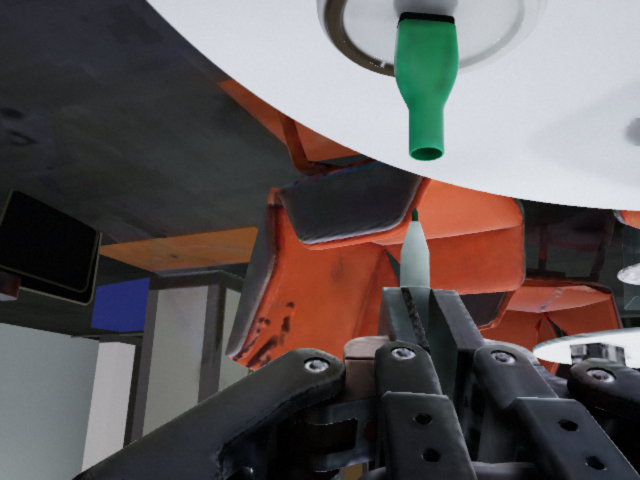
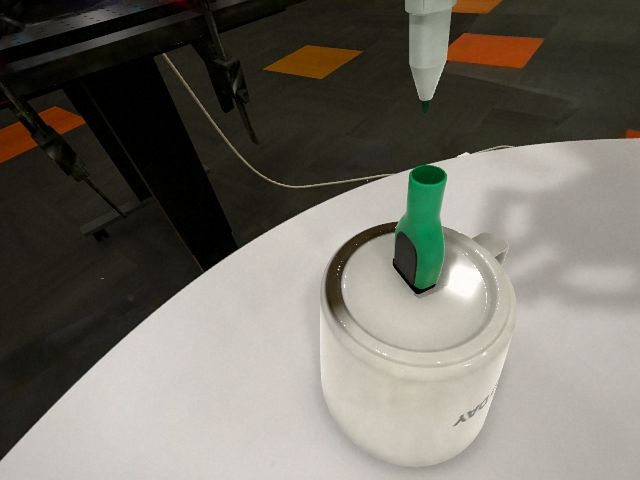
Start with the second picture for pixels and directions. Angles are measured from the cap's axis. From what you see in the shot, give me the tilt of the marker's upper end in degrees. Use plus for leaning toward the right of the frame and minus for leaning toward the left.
-3.1°
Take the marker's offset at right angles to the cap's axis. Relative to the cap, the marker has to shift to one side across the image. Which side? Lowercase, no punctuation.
right
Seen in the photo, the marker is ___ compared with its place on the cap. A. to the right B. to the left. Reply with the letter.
B
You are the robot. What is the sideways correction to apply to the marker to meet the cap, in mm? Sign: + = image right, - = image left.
+2.8 mm
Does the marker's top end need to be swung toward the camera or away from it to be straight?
The top end needs to be swung away from the camera.
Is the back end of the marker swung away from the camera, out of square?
No
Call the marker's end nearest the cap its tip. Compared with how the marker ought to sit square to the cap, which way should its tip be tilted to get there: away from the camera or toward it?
Toward it
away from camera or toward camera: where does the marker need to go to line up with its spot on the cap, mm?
toward camera, 2.2 mm
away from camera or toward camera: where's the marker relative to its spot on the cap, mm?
away from camera, 2.2 mm
